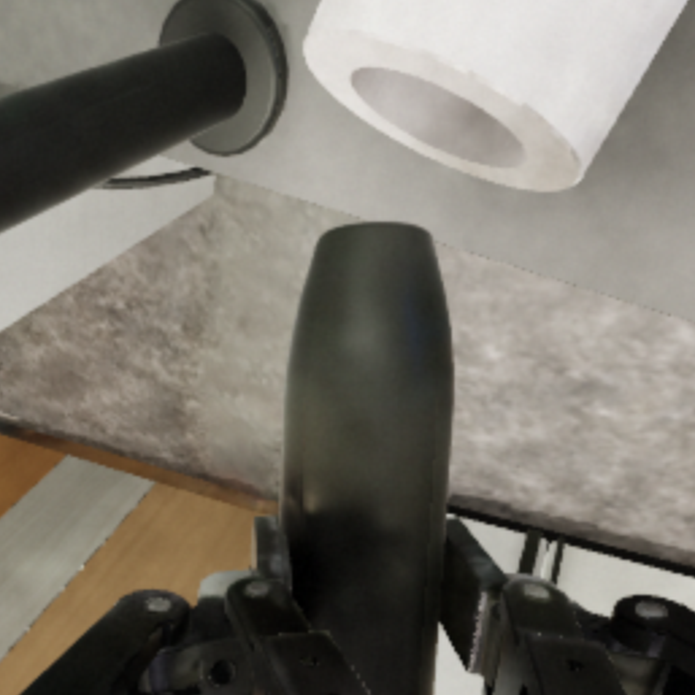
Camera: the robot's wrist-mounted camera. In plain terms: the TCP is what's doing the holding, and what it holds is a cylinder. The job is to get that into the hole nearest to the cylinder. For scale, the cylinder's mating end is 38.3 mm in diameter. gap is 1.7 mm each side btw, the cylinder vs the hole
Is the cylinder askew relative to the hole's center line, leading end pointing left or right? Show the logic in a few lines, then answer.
Leading end at (374, 233)
50 mm back along its center line: (363, 457)
If it were straight, that would be at (274, 431)
The difference has a component of 89.5 px right
At about 4.12 px/mm, that's 89.5 / 4.12 = 21.7 mm
Its back end leans asin(21.7 / 50) = 26° that way, so its leading end points left
=> left
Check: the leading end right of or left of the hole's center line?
left
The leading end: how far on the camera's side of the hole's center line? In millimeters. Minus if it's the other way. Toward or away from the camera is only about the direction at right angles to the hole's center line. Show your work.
Leading end at (374, 233), hole at (436, 120)
Gap along the axis ≈ 25.3 mm
Pushed straight in, it lands at (434, 114)
Its miss has a component of 5.3 px toward the camera
Scale that way ≈ 1.4 px/mm
Offset = 5.3 / 1.4 = 3.8 mm
=> 3.8
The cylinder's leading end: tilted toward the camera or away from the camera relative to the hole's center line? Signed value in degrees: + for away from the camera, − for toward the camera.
9
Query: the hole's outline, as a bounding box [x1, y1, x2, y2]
[349, 67, 527, 168]
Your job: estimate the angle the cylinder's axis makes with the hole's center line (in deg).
27 degrees
